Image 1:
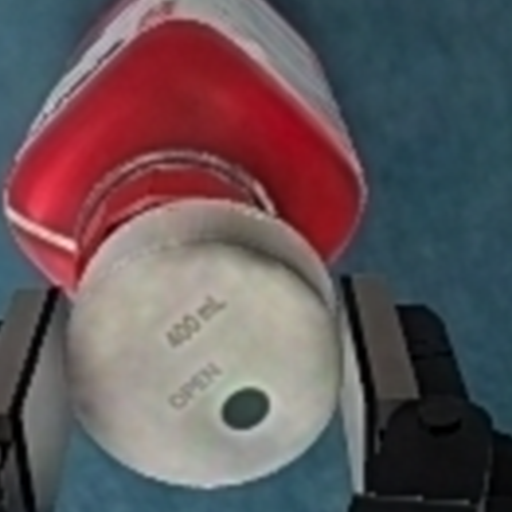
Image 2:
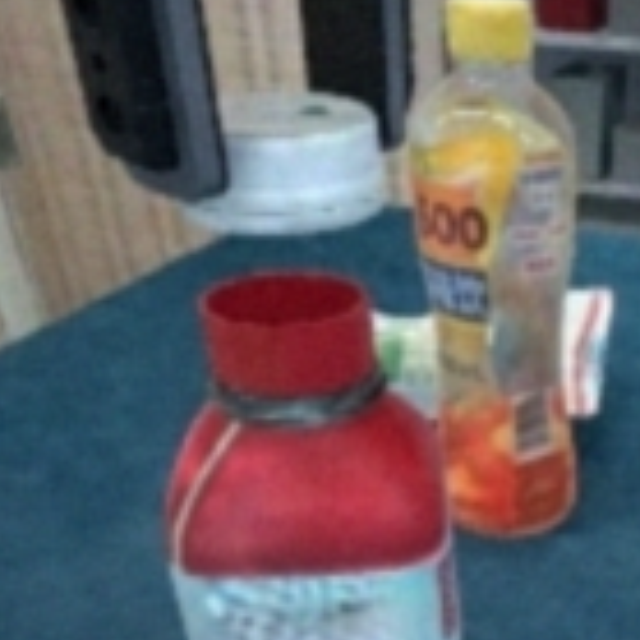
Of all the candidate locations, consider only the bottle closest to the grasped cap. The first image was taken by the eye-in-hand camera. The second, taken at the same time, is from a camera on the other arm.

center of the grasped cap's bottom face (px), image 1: (206, 320)
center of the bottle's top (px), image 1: (175, 290)
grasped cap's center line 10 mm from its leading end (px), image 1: (204, 349)
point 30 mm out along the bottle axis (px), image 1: (170, 372)
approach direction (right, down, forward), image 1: [0.01, -0.23, 0.97]
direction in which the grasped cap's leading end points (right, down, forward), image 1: [0.03, -0.23, 0.97]
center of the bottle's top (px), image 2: (284, 298)
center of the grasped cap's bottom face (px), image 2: (284, 204)
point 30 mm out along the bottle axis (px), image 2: (262, 147)
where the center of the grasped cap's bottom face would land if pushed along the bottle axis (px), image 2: (296, 289)
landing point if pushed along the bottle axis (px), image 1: (206, 275)

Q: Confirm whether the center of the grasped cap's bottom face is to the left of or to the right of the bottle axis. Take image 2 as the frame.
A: right

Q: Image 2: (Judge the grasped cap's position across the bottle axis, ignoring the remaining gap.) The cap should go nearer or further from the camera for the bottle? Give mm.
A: Nearer, 5 mm.
